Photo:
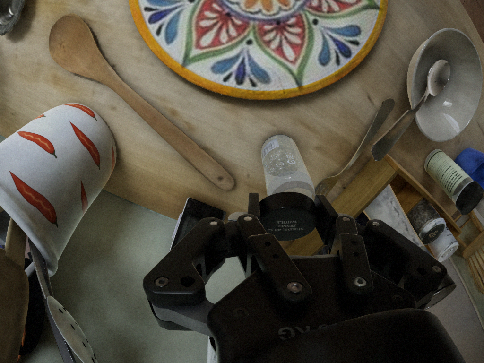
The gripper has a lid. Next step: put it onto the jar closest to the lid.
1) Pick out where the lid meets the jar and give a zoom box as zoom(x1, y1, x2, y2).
zoom(210, 130, 330, 250)
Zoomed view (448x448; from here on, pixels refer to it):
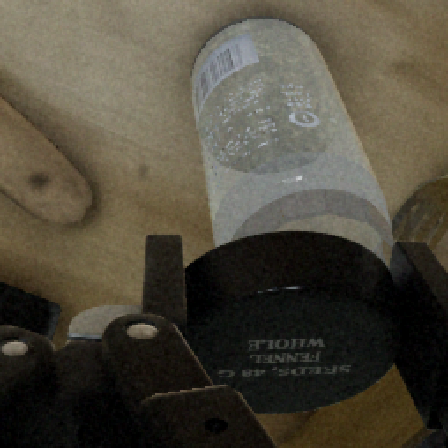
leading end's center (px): [280, 304]
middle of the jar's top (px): [315, 279]
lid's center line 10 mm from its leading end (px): [284, 345]
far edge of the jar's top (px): [327, 335]
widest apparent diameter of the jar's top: 172 px
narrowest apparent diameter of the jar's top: 124 px
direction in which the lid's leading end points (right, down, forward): [0.05, -0.73, 0.68]
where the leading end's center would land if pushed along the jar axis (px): [266, 239]
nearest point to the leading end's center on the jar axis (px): [332, 343]

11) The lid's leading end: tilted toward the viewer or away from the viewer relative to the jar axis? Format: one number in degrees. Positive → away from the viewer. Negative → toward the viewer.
-9

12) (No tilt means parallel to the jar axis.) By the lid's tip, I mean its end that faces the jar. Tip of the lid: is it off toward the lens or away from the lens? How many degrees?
Toward the lens, 9°

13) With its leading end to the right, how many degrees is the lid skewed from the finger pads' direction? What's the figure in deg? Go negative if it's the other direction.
0

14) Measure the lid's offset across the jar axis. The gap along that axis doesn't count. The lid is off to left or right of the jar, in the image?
Left

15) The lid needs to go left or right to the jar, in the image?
Right

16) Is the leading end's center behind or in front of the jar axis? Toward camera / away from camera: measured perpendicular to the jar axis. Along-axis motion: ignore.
in front

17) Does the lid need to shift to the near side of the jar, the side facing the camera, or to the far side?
far

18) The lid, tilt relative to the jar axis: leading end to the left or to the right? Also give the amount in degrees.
right, 6°
